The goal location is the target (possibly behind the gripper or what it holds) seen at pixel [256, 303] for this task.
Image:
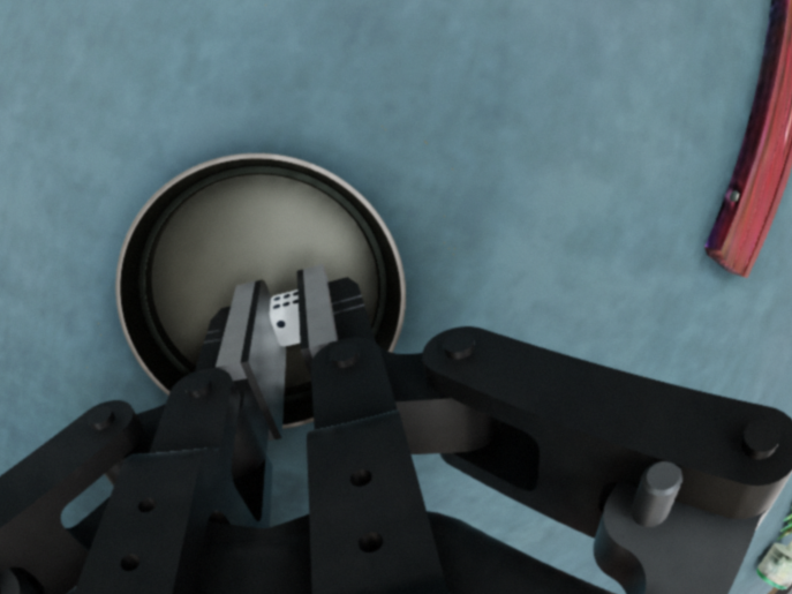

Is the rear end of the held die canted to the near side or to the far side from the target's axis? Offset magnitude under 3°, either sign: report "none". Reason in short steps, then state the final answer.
Leading end at (293, 306)
10 mm back along its center line: (292, 327)
If it were straight, that would be at (292, 318)
The difference has a component of 8.7 px to the far side
At about 3.75 px/mm, that's 8.7 / 3.75 = 2.3 mm
Its rear end leans asin(2.3 / 10) = 13° that way, so its leading end points to the near side
Final answer: far side
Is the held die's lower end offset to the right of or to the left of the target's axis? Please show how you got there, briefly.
Leading end at (293, 306), target at (256, 303)
Gap along the axis ≈ 3.6 mm
Pushed straight in, it lands at (293, 302)
Its miss has a component of 35.7 px right
Scale that way ≈ 3.65 px/mm
Offset = 35.7 / 3.65 = 9.8 mm
Final answer: right
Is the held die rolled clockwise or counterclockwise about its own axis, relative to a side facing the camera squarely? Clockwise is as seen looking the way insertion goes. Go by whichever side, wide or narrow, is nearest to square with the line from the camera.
counterclockwise
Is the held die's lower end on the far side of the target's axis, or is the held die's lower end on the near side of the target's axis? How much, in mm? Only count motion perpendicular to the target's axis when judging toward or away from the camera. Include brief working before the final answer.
Leading end at (293, 306), target at (256, 303)
Gap along the axis ≈ 3.6 mm
Pushed straight in, it lands at (293, 302)
Its miss has a component of 7.6 px to the near side
Scale that way ≈ 3.43 px/mm
Offset = 7.6 / 3.43 = 2.2 mm
Final answer: near side, 2.2 mm
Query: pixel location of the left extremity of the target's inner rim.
(120, 271)
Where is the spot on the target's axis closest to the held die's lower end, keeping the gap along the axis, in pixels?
(255, 307)
